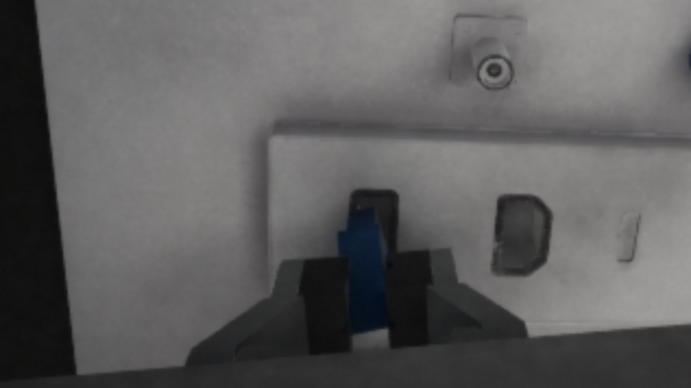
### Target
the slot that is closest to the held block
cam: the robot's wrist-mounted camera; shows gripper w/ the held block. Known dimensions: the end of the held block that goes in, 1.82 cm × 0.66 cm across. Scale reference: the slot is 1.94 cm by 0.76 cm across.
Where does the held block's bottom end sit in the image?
(370, 238)
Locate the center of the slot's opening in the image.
(373, 233)
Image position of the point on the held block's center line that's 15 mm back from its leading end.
(369, 278)
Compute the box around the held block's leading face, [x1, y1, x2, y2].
[347, 205, 392, 270]
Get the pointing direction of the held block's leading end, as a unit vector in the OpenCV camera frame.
[-0.13, -0.42, 0.90]
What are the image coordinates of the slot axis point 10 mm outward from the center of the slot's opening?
(371, 254)
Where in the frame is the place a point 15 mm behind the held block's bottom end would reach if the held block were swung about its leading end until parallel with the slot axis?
(367, 272)
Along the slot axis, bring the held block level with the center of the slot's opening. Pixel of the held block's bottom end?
(371, 233)
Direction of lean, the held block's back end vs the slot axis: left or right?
Right
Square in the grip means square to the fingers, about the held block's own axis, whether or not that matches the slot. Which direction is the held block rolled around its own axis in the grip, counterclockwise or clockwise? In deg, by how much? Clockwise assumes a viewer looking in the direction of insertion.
10° counterclockwise
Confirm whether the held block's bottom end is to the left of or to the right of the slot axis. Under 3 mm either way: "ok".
ok
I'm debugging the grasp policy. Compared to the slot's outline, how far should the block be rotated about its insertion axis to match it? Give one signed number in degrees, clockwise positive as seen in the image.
15°
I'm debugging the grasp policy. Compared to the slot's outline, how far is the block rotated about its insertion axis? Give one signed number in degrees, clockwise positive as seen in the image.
-15°
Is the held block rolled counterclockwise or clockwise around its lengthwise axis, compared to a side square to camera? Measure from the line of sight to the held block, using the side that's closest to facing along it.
Counterclockwise
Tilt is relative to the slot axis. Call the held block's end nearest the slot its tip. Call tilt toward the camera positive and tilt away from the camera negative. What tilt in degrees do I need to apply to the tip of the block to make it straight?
-5°
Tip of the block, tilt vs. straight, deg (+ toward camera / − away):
5°
